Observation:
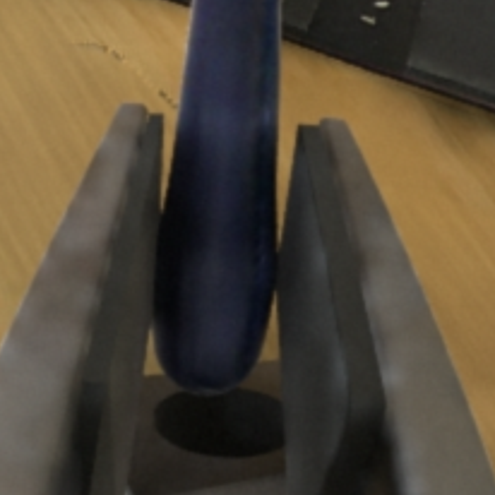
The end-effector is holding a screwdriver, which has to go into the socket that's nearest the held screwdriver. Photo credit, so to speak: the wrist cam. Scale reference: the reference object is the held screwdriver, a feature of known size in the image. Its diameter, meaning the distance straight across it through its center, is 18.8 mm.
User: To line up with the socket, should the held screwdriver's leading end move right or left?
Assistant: Right
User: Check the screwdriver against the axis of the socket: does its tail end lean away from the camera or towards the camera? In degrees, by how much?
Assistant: Towards, 4°
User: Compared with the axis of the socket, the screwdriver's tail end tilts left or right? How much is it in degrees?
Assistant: Right, 1°
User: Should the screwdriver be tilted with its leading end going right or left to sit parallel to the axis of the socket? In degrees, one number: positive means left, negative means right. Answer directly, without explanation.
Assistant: -1
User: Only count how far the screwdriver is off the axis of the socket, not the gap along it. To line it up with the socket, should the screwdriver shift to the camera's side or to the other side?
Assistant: the camera's side
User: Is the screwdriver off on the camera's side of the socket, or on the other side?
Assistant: the other side
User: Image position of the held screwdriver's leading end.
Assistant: (204, 382)
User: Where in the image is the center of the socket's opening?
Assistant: (225, 418)
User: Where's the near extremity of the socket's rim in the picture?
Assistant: (224, 457)
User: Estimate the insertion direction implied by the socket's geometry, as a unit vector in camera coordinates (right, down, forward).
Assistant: [-0.04, 0.98, 0.21]
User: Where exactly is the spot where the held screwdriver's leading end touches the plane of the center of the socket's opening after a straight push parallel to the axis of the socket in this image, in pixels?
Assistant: (203, 398)
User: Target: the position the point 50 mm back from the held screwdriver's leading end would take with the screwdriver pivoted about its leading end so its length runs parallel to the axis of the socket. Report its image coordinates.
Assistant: (220, 63)
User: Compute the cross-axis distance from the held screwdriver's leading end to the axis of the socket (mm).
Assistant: 7.5 mm
